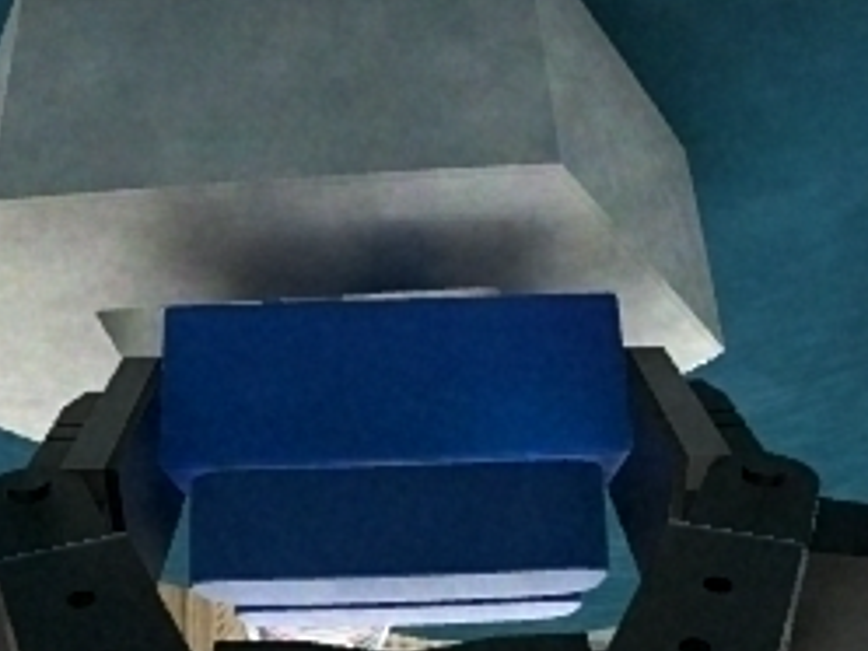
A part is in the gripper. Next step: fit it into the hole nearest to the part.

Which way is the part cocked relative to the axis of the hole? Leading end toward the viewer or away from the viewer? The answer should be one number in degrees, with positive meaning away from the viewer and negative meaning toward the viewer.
-4
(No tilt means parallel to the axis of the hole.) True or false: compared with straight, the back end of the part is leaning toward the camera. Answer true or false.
false
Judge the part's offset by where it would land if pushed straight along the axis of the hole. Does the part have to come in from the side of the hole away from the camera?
No
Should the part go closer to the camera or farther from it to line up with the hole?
Farther
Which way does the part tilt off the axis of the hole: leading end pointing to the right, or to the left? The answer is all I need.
Right
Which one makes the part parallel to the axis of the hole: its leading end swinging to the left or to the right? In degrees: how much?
2° left
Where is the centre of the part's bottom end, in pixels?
[395, 370]
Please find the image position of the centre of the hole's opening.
[312, 379]
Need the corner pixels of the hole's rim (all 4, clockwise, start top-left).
[93, 310], [500, 286], [481, 430], [176, 447]
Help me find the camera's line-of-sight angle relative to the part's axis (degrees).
71
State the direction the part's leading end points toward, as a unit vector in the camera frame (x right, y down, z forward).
[-0.04, -0.93, 0.36]
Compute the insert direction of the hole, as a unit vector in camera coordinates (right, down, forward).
[-0.07, -0.90, 0.43]
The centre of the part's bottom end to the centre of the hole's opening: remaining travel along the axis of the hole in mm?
9 mm
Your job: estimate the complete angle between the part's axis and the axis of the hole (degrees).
5
